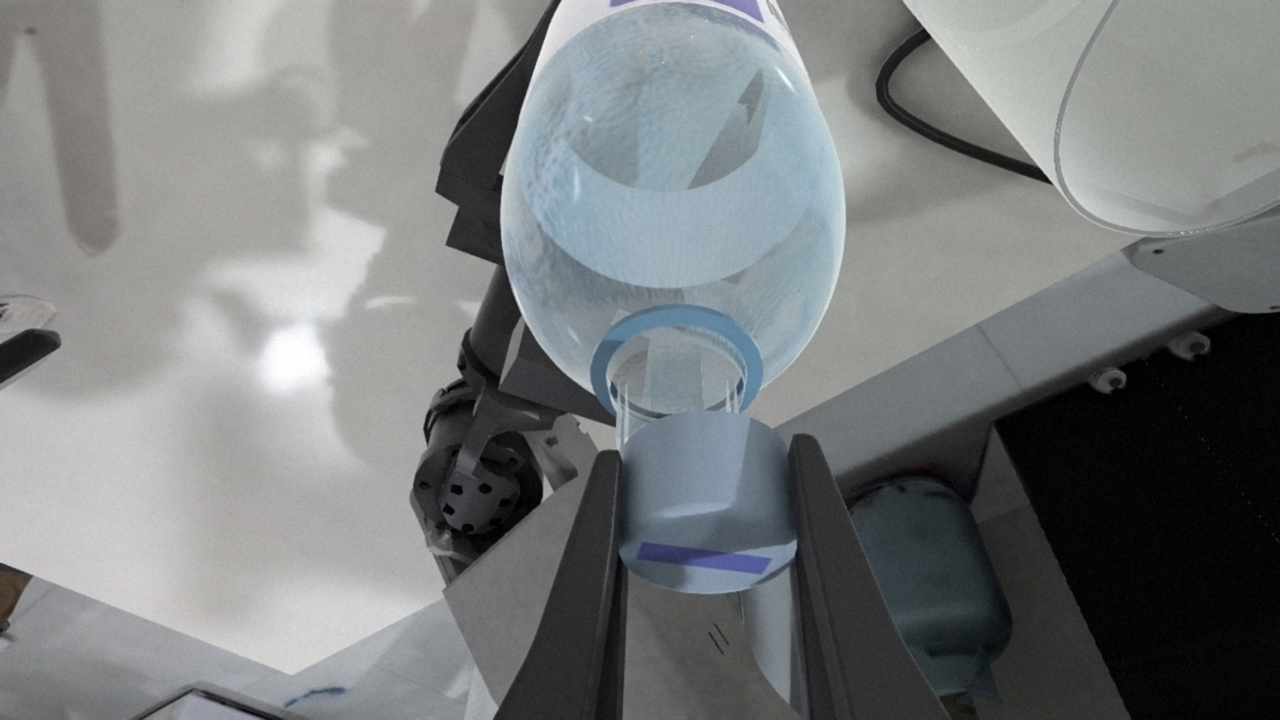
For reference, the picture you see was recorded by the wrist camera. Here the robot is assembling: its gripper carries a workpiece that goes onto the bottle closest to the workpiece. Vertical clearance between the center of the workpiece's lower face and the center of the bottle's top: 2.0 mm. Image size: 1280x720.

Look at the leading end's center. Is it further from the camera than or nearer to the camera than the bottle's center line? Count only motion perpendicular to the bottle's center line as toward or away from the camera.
Further

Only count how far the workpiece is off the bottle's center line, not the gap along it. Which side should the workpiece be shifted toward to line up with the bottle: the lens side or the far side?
the lens side

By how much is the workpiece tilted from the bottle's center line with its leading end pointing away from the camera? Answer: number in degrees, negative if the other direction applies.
-5

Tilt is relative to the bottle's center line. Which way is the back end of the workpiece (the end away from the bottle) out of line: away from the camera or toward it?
Away from the camera

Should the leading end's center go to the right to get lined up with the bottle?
No

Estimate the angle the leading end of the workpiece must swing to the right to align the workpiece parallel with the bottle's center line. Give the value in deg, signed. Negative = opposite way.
-1

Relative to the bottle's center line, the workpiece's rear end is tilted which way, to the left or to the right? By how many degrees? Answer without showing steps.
Left, 1°

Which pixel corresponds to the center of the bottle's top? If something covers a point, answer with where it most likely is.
(678, 452)

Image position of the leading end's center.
(703, 463)

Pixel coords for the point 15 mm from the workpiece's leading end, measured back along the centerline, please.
(706, 543)

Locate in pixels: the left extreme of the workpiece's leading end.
(620, 464)

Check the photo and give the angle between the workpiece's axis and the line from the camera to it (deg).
55°

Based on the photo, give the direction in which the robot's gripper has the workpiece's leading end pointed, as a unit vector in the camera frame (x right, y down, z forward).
[0.03, -0.73, 0.68]

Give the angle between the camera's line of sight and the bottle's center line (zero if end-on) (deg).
50°

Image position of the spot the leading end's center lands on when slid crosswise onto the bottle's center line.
(679, 461)

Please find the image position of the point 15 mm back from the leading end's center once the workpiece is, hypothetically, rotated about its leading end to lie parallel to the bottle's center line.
(708, 538)
